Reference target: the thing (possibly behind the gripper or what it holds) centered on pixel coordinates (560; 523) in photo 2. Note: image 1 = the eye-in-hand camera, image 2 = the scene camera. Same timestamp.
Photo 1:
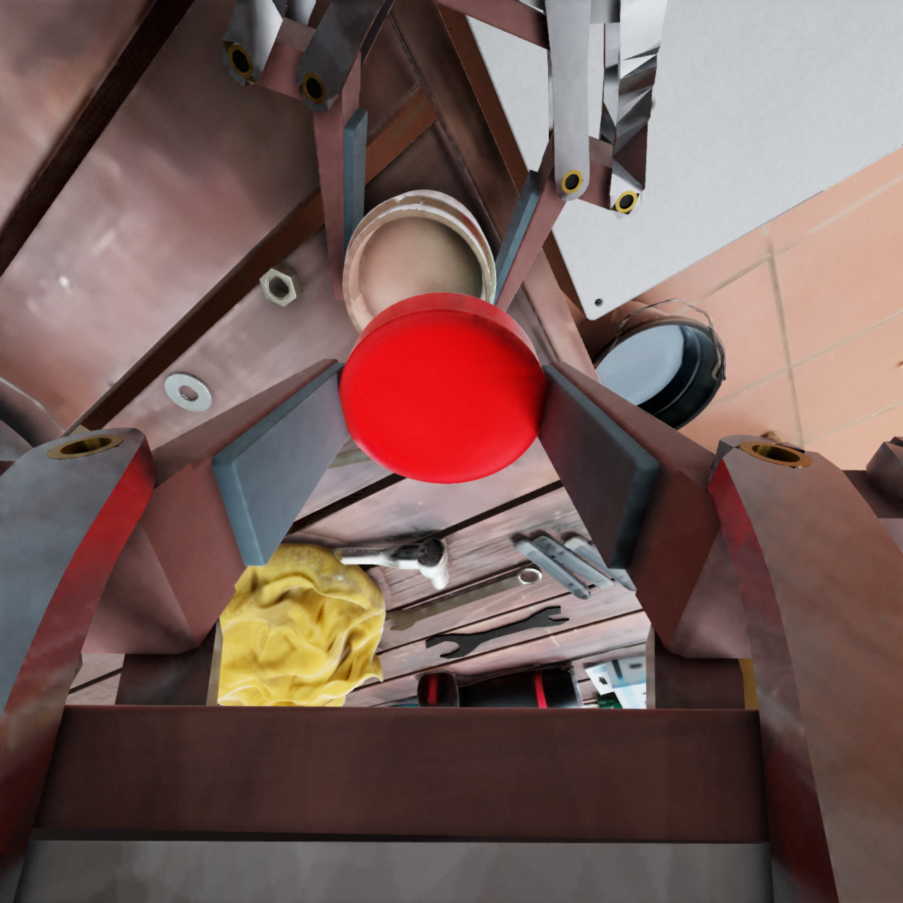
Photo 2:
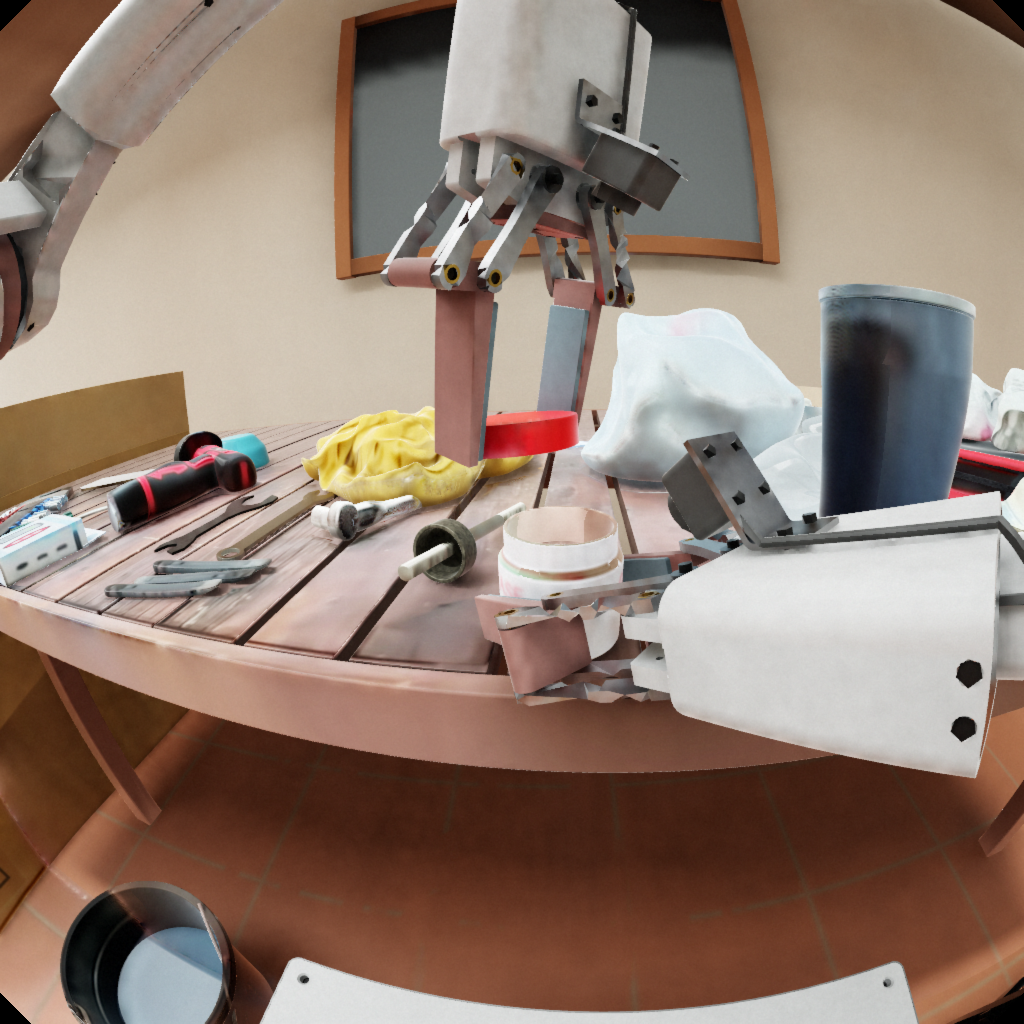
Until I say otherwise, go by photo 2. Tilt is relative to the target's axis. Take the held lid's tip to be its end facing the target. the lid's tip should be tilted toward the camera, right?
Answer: no

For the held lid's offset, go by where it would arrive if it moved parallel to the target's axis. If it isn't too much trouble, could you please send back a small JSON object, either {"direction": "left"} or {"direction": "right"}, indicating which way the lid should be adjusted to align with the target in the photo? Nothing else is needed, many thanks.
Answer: {"direction": "right"}

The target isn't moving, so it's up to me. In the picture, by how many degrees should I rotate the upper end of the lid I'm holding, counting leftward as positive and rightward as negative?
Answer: -2.9°

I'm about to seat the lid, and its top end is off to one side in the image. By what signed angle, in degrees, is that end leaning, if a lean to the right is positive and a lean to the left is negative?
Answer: -2.9°

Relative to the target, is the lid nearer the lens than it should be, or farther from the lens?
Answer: Farther

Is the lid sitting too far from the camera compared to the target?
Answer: Yes
